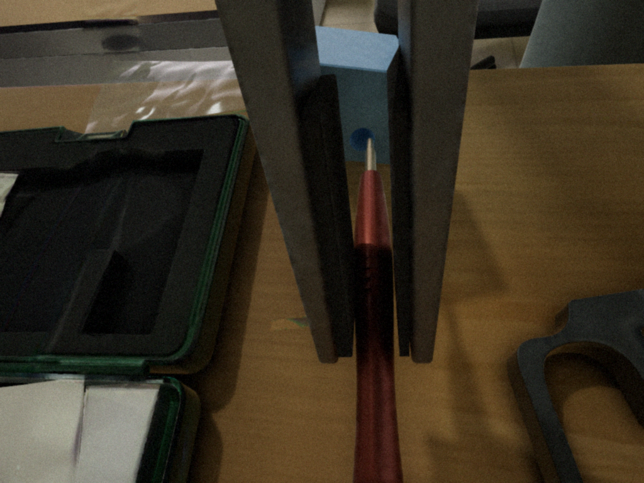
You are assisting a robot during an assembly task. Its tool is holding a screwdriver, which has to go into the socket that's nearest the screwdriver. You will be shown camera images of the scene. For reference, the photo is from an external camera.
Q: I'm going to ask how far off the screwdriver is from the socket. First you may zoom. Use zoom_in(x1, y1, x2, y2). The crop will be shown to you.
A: zoom_in(280, 90, 410, 220)
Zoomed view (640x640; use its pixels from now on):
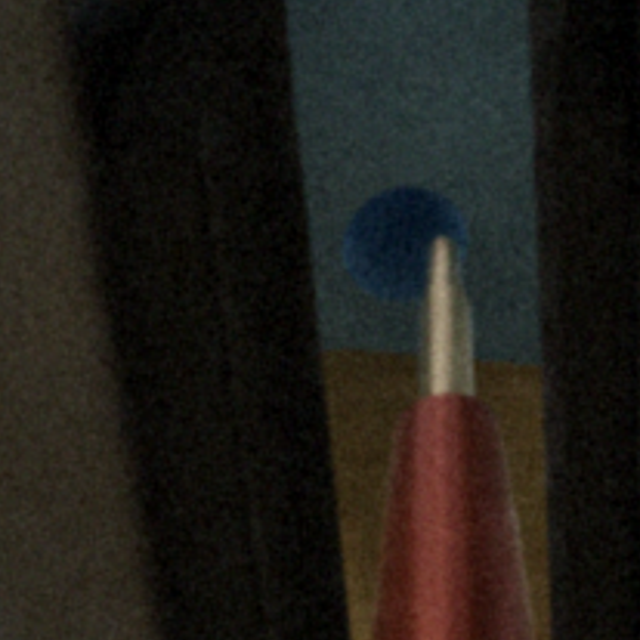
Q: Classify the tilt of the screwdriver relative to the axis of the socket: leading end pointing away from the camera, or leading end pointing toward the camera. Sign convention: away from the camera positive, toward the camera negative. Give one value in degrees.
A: -9
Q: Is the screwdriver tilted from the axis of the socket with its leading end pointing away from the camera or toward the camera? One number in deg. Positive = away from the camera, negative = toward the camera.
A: -9
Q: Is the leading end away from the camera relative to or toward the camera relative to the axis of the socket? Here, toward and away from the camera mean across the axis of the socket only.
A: toward
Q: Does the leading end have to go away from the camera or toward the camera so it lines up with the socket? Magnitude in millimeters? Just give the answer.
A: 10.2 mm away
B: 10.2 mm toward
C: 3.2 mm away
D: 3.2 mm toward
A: C
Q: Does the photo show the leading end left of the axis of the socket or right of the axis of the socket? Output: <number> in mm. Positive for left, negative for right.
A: -2.7
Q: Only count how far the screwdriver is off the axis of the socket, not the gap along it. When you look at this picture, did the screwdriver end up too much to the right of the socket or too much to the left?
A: right
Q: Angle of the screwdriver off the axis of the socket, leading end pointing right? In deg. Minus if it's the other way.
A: 7
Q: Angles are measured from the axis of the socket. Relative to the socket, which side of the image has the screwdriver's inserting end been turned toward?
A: Right
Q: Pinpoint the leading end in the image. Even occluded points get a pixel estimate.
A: (442, 232)
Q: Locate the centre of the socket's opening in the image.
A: (405, 245)
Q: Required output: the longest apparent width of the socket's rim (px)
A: 127 px
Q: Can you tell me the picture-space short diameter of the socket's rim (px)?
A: 111 px
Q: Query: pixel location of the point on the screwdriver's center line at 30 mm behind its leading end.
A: (450, 558)
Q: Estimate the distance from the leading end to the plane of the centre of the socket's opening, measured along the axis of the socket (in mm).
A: 5.2 mm
